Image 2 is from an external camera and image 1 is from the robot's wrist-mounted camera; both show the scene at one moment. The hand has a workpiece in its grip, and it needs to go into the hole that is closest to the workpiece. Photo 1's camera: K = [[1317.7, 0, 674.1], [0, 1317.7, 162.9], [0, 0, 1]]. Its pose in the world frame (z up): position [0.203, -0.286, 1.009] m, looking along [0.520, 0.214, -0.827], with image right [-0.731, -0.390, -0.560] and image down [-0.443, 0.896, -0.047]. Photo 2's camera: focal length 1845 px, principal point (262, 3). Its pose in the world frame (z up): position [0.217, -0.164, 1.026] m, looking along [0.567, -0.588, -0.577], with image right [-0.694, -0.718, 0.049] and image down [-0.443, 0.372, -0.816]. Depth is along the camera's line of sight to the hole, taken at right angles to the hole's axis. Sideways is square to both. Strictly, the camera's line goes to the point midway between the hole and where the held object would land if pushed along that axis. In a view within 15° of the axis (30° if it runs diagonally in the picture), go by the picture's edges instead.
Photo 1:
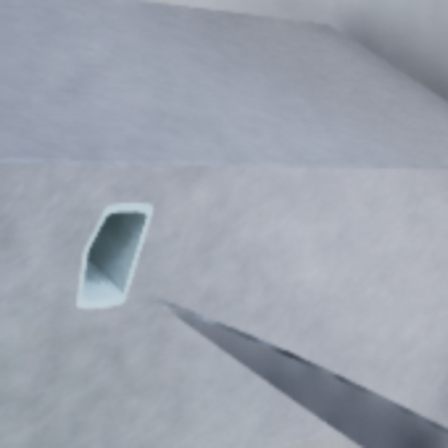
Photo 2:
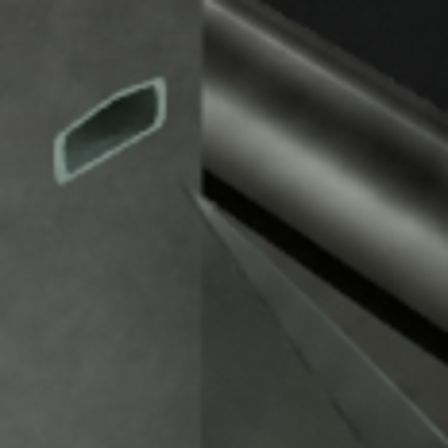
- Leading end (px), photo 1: (157, 299)
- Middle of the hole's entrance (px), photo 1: (111, 256)
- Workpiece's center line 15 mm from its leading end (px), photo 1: (298, 378)
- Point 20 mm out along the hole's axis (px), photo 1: (234, 372)
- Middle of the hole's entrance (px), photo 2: (111, 125)
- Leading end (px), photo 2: (178, 181)
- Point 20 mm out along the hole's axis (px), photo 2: (302, 267)
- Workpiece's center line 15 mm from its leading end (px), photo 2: (315, 337)
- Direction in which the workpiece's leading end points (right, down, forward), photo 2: [-0.65, -0.68, 0.34]
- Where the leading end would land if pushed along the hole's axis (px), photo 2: (109, 129)
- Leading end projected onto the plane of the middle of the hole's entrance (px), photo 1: (113, 257)
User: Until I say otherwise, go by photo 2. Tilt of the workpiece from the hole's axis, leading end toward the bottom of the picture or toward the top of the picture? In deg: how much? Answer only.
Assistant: 11° up
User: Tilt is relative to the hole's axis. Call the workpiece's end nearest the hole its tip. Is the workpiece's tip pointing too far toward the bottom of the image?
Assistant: No
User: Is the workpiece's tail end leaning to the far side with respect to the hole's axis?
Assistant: Yes
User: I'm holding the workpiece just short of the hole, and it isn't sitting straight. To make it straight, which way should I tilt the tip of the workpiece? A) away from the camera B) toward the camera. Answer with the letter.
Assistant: A
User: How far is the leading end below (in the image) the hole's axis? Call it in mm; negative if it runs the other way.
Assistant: 0.3
